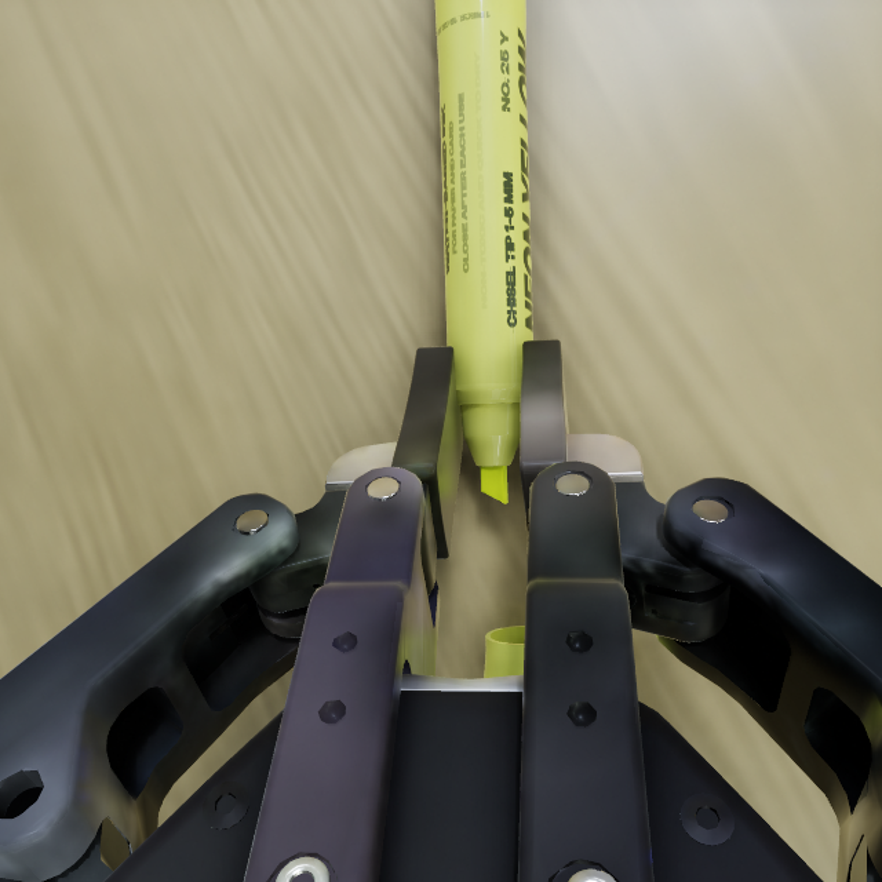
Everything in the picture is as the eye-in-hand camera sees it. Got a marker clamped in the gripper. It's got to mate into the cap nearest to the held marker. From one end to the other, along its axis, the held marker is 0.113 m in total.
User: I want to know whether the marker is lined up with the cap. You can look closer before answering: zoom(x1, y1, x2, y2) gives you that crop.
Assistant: zoom(350, 330, 730, 710)
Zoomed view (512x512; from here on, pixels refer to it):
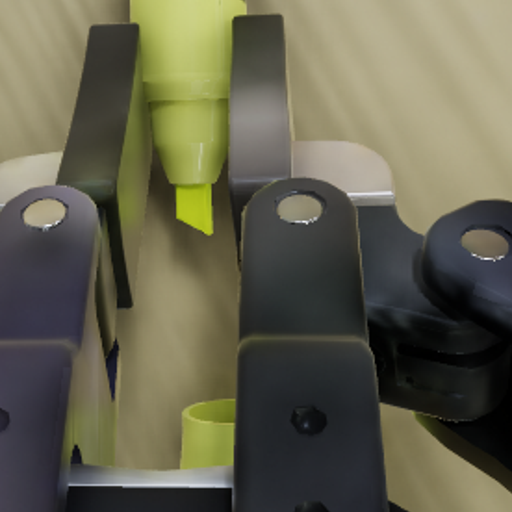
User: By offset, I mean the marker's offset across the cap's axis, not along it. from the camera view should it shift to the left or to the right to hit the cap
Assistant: to the right
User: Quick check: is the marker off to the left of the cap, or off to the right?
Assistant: It's off to the left.
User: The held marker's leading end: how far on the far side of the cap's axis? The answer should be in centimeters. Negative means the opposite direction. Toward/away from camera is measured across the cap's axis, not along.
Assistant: -0.2
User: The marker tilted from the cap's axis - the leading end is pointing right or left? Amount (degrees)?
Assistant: Left, 1°
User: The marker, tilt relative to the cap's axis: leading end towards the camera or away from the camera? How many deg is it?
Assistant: 0°
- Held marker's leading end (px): (201, 234)
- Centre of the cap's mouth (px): (231, 411)
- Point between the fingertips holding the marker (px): (190, 81)
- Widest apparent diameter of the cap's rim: 88 px
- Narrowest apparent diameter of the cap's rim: 23 px
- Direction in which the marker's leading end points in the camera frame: [0.03, 1.00, 0.02]
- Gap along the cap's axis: 2.7 cm
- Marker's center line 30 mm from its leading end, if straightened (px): (191, 29)
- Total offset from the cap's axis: 0.4 cm
